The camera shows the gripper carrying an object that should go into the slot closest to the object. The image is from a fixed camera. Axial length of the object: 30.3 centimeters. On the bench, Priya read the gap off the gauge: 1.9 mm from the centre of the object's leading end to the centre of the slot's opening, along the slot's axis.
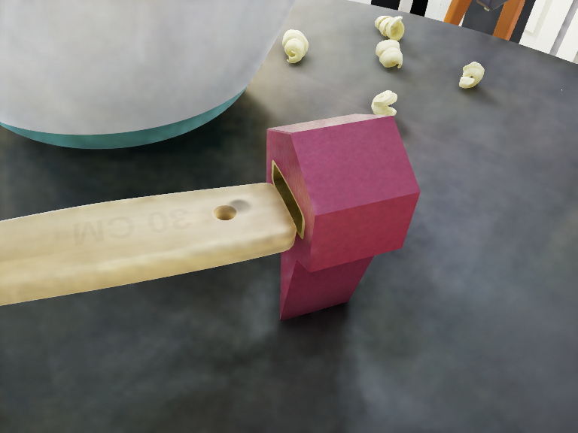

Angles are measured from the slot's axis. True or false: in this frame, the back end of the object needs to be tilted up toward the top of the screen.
False

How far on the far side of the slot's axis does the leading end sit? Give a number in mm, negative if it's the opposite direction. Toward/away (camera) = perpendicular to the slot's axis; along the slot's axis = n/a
-1

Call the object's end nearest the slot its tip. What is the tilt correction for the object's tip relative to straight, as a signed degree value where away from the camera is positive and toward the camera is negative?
-4°

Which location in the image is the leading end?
(285, 213)

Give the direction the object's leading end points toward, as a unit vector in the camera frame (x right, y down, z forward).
[0.93, -0.15, 0.34]

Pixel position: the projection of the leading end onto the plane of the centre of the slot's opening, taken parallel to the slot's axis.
(291, 212)

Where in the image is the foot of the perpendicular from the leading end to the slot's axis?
(281, 199)

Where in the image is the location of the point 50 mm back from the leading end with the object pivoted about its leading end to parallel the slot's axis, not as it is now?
(117, 250)

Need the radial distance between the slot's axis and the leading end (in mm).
5 mm

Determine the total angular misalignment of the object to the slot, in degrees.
5 degrees
